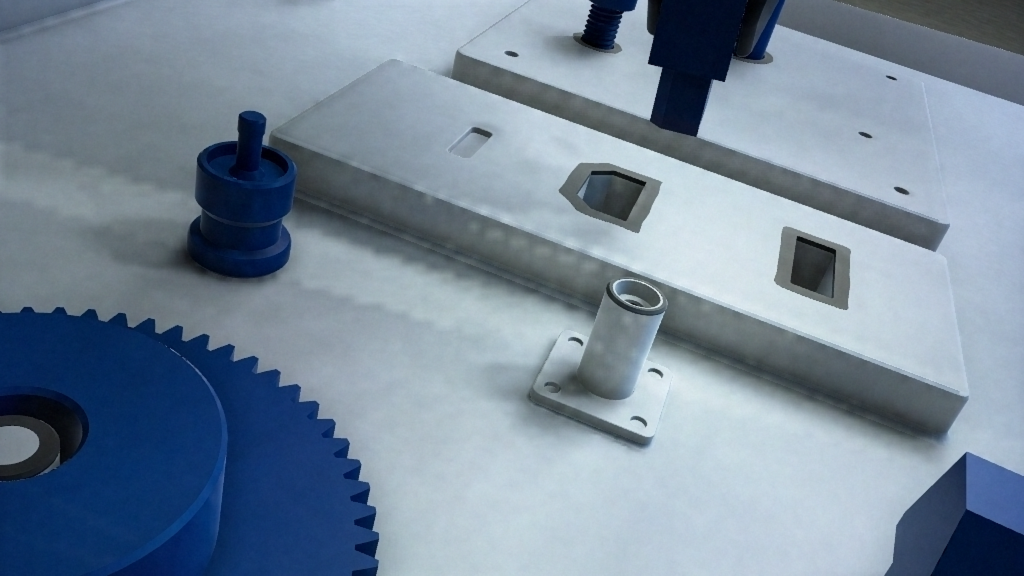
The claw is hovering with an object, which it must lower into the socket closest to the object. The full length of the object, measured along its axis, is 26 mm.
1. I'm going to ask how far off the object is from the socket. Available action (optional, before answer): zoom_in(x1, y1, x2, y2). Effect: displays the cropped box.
zoom_in(470, 0, 840, 370)
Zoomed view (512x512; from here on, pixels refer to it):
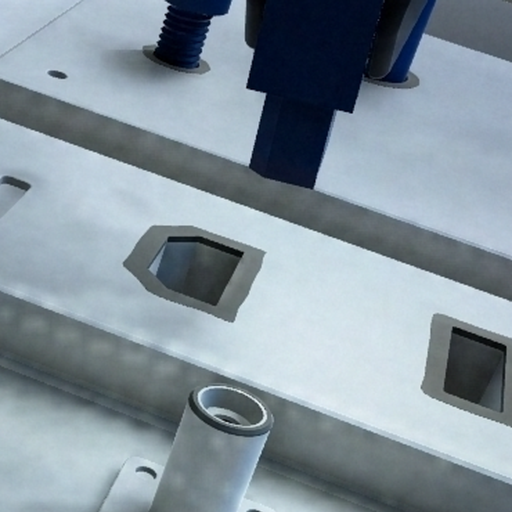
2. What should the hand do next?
Tilt the object's rear end 5 degrees to the right, pivoting on its leading end. Move the object 6.5 mm to the left. Then slide it straight in.
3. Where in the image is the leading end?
[288, 158]
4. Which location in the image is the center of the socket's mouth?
[195, 265]
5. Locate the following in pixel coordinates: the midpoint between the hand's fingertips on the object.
[323, 38]
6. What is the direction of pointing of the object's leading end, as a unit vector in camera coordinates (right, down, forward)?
[-0.15, 0.84, 0.52]
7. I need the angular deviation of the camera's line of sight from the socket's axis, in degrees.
65
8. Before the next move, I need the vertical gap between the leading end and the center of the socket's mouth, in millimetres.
17.1
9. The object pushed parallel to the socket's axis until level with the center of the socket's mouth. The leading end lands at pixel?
[244, 280]
